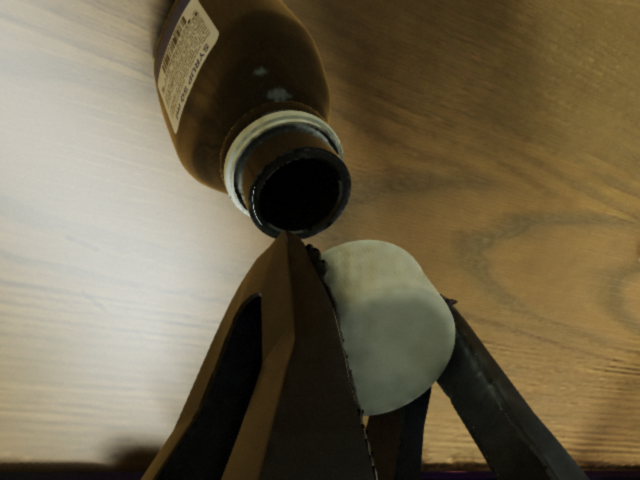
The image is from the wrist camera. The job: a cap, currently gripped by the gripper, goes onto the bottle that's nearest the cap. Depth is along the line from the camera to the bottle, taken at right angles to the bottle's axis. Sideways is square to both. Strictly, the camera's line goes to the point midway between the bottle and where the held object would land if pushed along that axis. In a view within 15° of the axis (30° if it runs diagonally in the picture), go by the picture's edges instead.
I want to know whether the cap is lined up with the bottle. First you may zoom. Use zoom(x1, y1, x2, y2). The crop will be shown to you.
zoom(180, 70, 540, 430)
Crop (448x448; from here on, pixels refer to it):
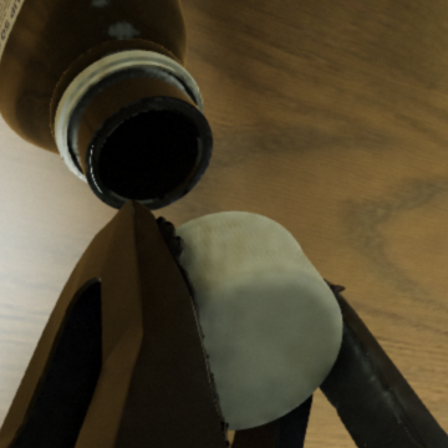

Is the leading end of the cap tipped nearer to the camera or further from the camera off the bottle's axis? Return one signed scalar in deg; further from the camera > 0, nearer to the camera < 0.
+8

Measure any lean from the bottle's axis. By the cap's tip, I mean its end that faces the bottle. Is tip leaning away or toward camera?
away

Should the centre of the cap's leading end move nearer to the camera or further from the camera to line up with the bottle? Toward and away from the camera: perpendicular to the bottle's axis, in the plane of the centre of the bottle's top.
nearer

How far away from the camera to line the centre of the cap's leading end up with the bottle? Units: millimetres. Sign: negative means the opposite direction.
-6.6

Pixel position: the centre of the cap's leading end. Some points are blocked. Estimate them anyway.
(217, 294)

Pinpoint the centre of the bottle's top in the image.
(150, 158)

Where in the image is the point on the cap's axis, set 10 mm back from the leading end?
(238, 332)

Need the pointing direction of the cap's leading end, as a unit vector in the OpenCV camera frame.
[-0.27, -0.47, 0.84]

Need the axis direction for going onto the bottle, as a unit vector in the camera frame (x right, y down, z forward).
[-0.32, -0.56, 0.76]

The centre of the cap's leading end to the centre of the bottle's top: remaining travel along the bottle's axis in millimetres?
30.8 mm

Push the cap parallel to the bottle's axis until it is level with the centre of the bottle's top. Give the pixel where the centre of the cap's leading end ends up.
(157, 187)

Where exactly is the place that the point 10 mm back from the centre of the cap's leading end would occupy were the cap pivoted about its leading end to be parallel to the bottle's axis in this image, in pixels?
(241, 337)

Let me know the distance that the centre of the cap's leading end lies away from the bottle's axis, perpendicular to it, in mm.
6.8
